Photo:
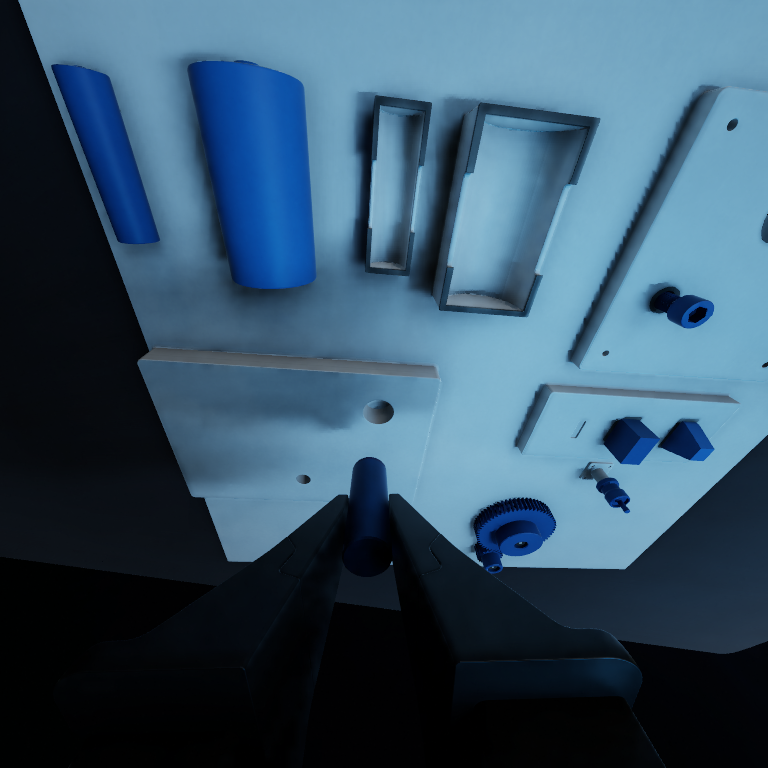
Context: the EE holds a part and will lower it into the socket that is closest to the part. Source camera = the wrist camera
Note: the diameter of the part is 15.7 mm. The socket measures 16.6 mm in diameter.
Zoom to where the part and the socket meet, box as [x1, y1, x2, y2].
[230, 370, 500, 640]
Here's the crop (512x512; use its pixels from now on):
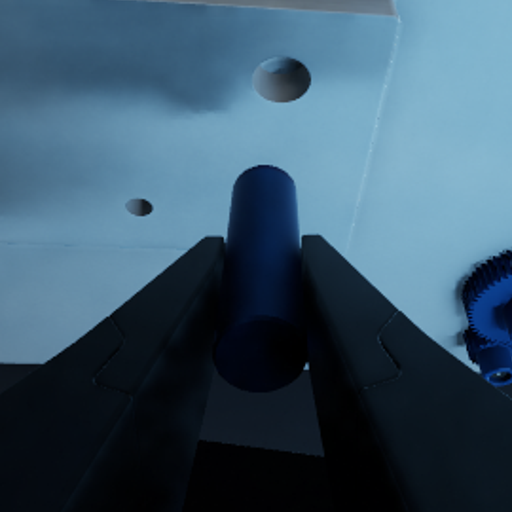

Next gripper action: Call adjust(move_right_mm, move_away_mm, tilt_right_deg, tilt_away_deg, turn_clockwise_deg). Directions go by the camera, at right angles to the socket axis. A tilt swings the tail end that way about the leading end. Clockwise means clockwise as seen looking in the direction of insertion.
adjust(4.5, -6.5, 0, 18, 0)

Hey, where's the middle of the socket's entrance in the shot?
(281, 80)

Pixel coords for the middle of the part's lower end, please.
(264, 192)

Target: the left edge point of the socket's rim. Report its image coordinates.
(252, 80)

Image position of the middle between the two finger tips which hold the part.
(270, 249)

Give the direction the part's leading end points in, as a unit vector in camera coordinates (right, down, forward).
[-0.03, -0.27, 0.96]

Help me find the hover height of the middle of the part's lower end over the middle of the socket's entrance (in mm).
35.2

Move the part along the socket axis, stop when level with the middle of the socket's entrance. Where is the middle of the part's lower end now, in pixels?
(266, 98)
